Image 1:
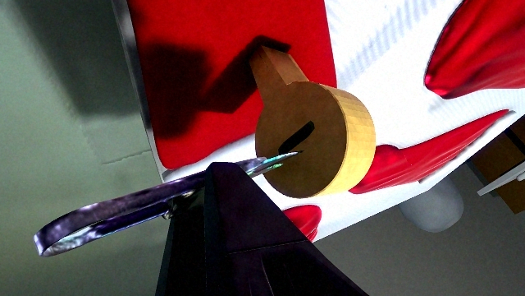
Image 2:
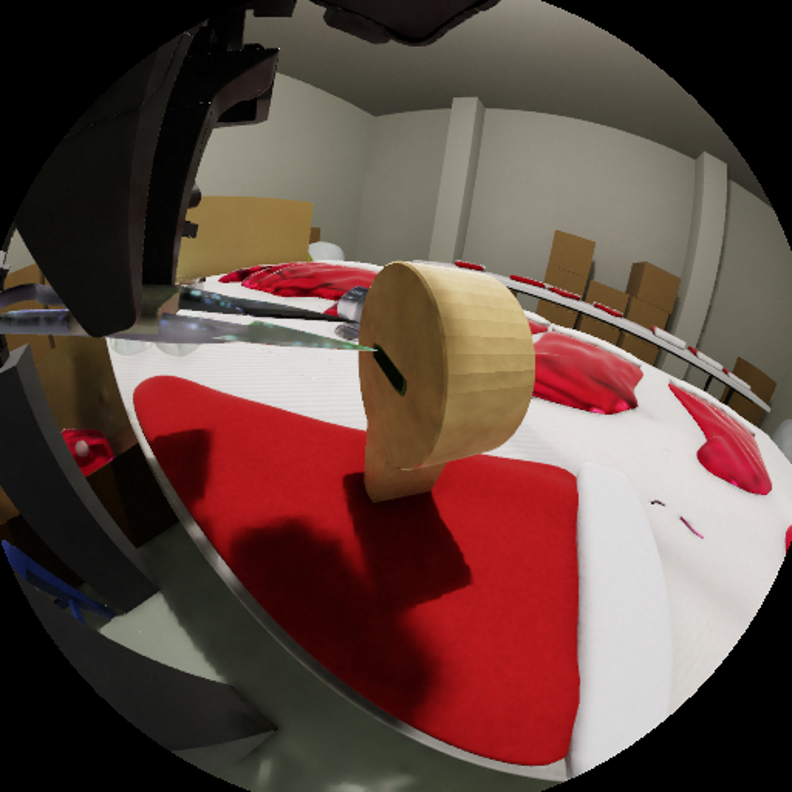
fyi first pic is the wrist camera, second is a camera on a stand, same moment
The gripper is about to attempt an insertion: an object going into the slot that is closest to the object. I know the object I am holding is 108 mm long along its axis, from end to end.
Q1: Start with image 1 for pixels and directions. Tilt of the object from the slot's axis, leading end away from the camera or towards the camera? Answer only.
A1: away
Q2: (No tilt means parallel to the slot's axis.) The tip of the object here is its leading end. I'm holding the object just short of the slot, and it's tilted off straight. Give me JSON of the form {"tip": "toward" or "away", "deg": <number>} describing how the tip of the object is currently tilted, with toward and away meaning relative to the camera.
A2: {"tip": "away", "deg": 5}
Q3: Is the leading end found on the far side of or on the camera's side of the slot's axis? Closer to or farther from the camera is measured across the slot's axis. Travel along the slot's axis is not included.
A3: camera's side
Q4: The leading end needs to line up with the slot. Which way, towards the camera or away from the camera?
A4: away
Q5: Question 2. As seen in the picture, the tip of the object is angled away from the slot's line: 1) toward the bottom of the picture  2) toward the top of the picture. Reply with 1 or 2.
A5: 2
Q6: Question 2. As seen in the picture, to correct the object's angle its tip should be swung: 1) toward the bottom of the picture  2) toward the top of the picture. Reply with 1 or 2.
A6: 1
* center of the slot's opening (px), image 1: (295,139)
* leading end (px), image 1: (294,156)
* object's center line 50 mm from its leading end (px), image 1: (217,183)
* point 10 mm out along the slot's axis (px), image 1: (282,138)
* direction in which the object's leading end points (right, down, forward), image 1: [0.62, -0.17, 0.76]
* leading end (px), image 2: (372,336)
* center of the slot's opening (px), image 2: (387,366)
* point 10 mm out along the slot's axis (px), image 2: (351,368)
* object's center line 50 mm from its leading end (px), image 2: (162,310)
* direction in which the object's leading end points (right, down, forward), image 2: [0.84, 0.06, 0.53]
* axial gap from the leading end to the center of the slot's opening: 0.0058 m
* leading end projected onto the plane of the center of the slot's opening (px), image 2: (393,336)
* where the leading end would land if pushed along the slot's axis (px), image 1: (302,156)
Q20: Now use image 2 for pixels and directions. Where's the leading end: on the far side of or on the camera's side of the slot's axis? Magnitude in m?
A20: camera's side, 0.0049 m
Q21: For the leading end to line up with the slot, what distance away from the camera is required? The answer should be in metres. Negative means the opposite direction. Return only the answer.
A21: +0.0049
